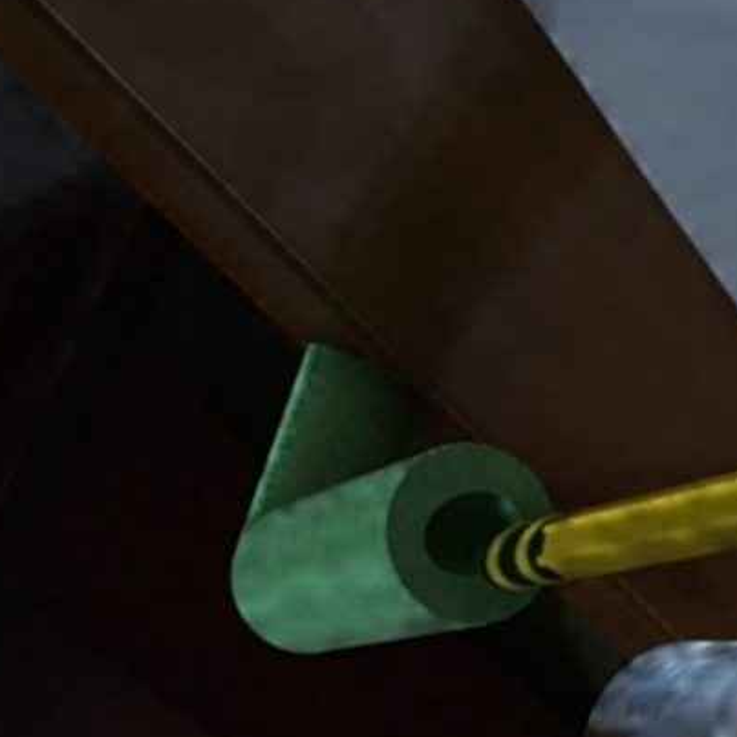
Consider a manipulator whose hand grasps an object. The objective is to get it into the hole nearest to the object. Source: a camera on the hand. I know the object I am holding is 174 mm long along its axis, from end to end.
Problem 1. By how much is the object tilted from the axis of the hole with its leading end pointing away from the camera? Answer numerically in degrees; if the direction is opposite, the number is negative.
-1.4

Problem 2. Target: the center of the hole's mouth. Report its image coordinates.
(473, 533)

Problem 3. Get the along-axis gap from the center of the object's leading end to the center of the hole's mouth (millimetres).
7.6

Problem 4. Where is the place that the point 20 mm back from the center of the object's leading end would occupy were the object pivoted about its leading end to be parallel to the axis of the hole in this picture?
(602, 541)

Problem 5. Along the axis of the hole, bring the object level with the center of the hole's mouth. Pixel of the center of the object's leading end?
(483, 567)
